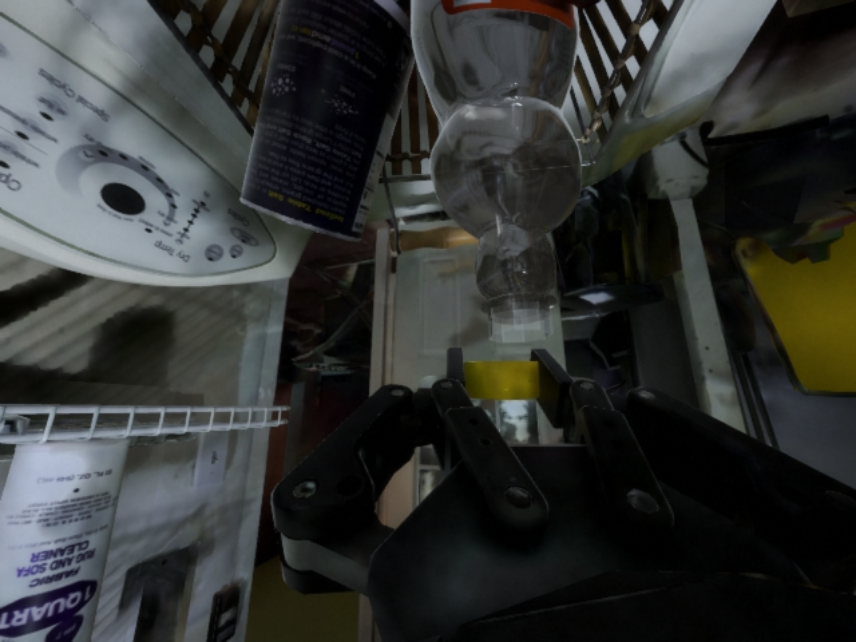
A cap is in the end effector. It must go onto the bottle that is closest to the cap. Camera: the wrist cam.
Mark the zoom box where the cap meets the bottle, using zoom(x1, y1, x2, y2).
zoom(430, 300, 590, 460)
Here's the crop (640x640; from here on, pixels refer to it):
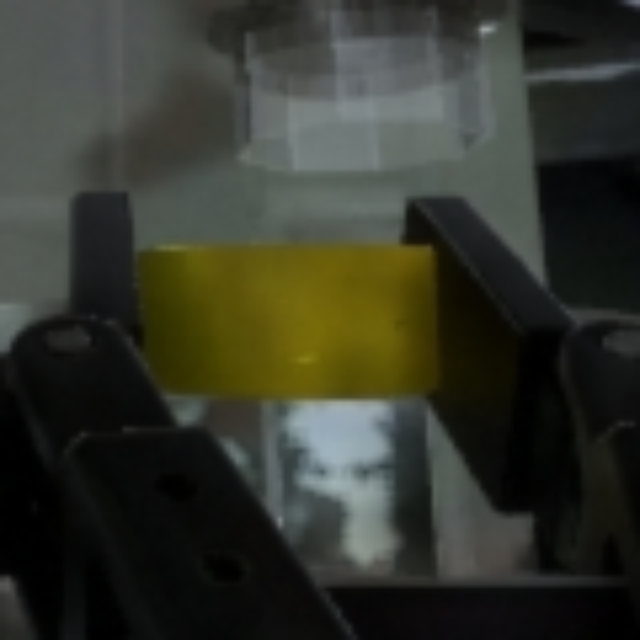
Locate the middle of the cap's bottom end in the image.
[281, 250]
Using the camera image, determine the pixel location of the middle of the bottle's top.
[361, 149]
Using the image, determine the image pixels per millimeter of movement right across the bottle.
9.0
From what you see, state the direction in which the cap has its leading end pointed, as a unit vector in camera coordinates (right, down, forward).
[0.00, -0.99, 0.16]
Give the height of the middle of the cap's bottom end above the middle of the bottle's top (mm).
10.7 mm
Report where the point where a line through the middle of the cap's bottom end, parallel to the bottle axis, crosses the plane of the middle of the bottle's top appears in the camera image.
[276, 161]
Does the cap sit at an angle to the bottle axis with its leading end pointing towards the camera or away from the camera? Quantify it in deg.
towards, 6°
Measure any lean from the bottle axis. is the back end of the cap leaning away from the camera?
yes
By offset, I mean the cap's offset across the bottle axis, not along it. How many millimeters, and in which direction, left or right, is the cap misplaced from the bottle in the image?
9.9 mm, left
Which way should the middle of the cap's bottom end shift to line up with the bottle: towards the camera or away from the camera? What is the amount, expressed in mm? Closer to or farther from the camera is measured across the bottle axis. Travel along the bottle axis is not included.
Unclear from this view: somewhere between 8.0 mm towards and 4.0 mm away. A closer look or another angle would help.
